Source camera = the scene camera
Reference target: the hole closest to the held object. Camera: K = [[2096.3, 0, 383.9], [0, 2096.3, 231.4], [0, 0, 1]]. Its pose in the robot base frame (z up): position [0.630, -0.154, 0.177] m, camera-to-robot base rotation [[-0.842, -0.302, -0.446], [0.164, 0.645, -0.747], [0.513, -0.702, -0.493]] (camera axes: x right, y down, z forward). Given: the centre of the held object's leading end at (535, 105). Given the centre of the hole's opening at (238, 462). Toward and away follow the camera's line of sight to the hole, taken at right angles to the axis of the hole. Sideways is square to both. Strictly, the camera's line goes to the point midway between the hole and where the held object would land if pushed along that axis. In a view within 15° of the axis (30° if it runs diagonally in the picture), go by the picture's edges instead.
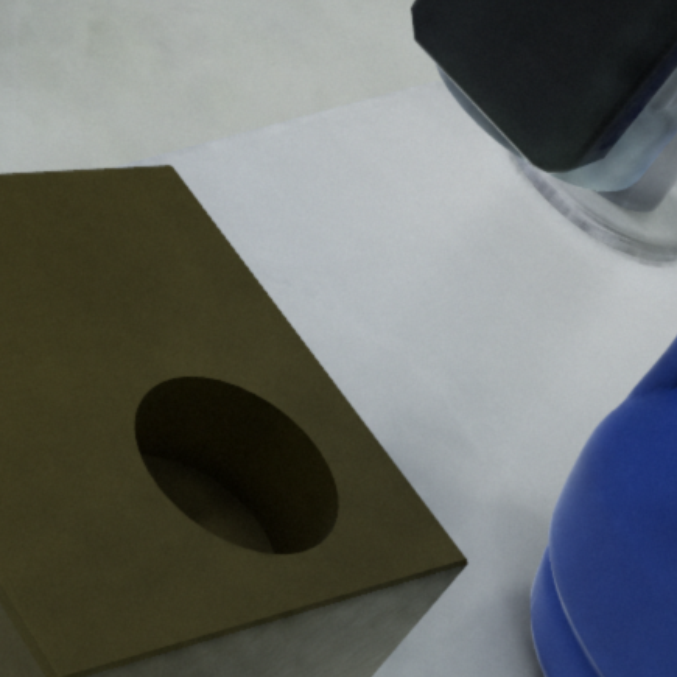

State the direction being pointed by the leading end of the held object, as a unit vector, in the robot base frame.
[0.00, -0.01, -1.00]
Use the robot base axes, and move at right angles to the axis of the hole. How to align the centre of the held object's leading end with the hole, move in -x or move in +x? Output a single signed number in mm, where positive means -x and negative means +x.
0.7
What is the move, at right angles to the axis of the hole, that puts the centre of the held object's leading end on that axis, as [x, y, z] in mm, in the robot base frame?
[-0.7, -6.0, 0.0]
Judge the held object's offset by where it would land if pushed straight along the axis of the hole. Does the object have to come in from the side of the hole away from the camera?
No
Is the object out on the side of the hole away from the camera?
No
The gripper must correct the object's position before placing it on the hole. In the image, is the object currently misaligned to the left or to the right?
To the right
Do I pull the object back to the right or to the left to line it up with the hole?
left
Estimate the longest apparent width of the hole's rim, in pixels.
230 px
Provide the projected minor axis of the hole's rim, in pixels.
140 px
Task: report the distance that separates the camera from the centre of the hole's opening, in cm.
24.0 cm
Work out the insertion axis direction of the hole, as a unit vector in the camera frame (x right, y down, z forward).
[-0.51, 0.70, 0.49]
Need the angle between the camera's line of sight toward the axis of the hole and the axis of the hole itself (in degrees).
53.0°
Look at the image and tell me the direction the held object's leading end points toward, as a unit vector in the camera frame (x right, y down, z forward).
[-0.51, 0.70, 0.50]
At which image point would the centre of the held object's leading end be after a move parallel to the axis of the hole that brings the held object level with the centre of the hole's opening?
(239, 500)
